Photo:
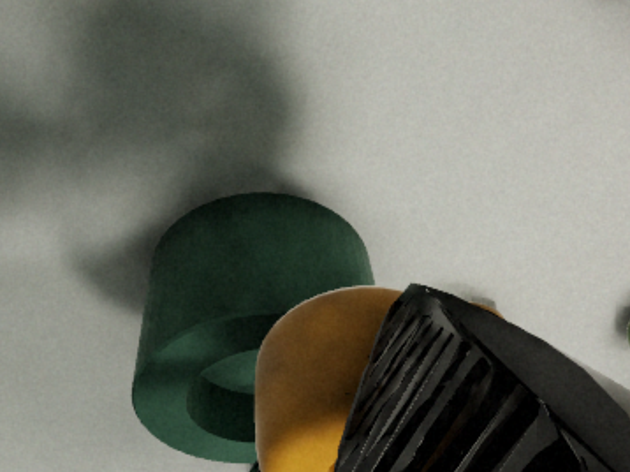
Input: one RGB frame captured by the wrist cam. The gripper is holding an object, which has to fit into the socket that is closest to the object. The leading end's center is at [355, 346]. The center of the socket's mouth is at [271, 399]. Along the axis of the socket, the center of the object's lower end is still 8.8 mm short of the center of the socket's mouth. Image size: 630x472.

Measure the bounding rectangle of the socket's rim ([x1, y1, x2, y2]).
[185, 348, 352, 442]

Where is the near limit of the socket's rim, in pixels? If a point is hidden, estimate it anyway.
[261, 348]

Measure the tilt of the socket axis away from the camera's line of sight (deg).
56°

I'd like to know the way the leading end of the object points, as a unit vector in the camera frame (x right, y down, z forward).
[-0.18, -0.72, 0.67]

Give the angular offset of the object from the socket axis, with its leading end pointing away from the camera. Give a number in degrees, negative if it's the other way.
-1

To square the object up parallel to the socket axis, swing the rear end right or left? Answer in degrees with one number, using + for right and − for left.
1

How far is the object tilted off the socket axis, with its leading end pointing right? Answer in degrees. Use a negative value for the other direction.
1

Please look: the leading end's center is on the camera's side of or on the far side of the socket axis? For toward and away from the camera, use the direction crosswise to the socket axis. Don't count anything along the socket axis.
Camera's side

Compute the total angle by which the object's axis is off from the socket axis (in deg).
1°
